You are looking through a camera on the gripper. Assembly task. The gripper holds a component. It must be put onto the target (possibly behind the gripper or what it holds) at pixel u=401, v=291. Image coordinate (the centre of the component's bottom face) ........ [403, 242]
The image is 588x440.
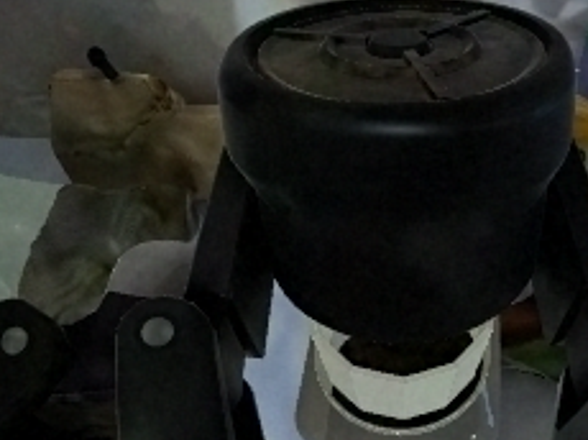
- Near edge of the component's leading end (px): [403, 346]
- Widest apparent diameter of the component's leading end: 266 px
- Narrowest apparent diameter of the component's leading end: 173 px
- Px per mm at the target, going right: 4.8
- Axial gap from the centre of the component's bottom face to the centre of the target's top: 22 mm
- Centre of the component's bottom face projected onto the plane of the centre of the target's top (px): [403, 295]
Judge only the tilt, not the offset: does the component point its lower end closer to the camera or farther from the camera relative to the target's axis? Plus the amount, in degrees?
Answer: Closer, 16.8°
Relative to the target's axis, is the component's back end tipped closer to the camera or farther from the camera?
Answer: Farther
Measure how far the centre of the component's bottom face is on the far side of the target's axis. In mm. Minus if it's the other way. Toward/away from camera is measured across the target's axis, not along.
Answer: -1
